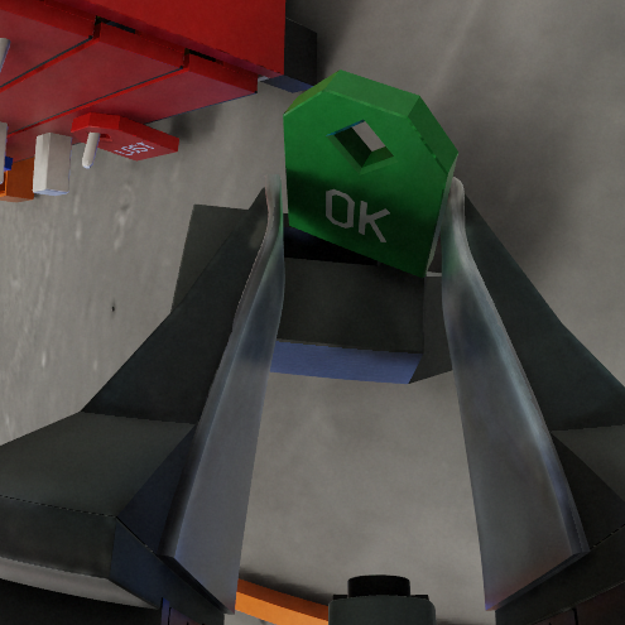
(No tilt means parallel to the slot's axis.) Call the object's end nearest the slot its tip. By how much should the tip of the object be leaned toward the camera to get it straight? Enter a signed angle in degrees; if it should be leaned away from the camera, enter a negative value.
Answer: -11°

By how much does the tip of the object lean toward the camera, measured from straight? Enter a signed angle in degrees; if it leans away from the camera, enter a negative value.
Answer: 11°

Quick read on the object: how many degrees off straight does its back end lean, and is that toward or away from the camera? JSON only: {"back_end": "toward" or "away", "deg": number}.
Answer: {"back_end": "away", "deg": 11}

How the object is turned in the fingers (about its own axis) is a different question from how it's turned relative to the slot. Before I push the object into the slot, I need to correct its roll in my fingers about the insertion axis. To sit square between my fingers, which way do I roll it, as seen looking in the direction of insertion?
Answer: Counterclockwise

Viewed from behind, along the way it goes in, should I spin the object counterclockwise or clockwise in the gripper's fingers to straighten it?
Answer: counterclockwise

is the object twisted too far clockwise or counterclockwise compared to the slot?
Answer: clockwise

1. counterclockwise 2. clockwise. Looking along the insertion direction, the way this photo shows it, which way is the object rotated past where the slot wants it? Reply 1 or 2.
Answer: 2

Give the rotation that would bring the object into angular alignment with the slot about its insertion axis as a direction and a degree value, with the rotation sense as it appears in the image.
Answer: anticlockwise 20 deg

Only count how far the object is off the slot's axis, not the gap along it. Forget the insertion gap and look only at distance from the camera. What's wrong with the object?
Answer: Too close to the camera.

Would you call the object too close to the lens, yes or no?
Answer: Yes

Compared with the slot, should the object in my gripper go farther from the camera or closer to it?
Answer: It should go farther from the camera.

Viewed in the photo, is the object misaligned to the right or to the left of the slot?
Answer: Right

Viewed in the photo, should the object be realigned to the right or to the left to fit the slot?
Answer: Left
